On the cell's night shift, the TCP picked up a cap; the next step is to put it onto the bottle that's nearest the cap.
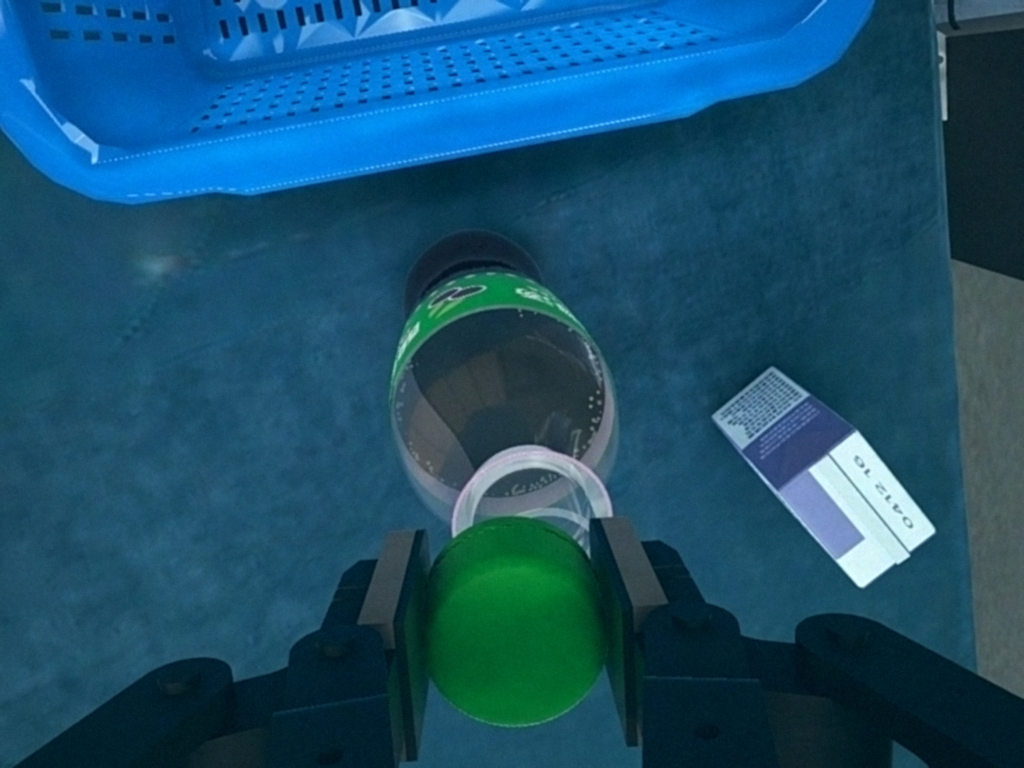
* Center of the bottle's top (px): [543, 567]
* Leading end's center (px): [512, 597]
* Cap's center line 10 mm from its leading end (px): [514, 626]
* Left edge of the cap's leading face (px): [427, 615]
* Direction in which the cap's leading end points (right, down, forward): [-0.03, -0.22, 0.97]
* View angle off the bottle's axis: 31.7°
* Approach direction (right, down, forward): [-0.10, -0.32, 0.94]
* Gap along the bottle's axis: 9 mm
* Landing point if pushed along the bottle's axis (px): [507, 570]
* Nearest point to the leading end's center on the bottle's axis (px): [550, 594]
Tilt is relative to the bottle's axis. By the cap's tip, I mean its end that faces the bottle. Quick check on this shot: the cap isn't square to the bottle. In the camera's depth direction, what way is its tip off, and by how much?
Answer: Away from the camera, 6.5°
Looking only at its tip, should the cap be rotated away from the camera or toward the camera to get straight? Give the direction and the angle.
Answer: Toward the camera, 6.5°
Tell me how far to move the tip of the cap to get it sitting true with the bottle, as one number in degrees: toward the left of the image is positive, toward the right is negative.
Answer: 2.6°
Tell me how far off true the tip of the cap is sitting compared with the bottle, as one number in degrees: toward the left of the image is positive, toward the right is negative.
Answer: -2.6°
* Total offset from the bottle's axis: 7 mm
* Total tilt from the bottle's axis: 7.0°
